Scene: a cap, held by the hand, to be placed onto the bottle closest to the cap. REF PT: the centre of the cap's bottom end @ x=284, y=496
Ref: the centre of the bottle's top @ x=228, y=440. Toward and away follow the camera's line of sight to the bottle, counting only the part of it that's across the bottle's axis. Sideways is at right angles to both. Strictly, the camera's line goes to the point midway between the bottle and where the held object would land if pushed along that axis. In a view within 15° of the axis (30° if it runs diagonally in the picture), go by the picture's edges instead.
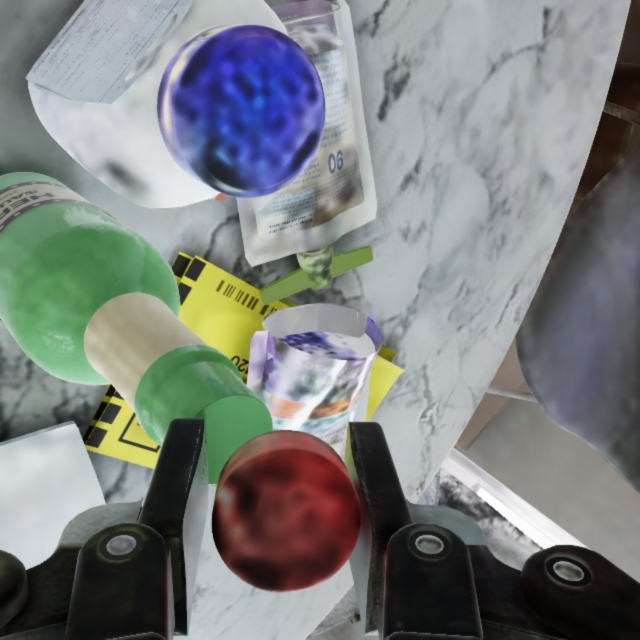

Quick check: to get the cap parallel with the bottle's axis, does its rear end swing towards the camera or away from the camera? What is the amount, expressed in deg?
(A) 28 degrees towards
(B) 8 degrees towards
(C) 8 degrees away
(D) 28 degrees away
D
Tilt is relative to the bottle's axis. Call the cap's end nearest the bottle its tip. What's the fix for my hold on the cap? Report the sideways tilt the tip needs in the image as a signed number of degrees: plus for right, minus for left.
-11°
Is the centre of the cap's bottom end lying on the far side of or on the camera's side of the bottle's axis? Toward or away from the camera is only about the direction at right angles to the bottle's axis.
camera's side
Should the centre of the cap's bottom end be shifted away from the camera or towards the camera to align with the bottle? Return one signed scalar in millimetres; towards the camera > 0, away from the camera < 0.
-2.9
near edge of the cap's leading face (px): x=246, y=441
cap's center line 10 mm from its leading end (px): x=287, y=518
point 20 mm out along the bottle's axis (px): x=273, y=493
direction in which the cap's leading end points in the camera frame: [-0.11, -0.12, 0.99]
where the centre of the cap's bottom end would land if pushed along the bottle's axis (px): x=226, y=429
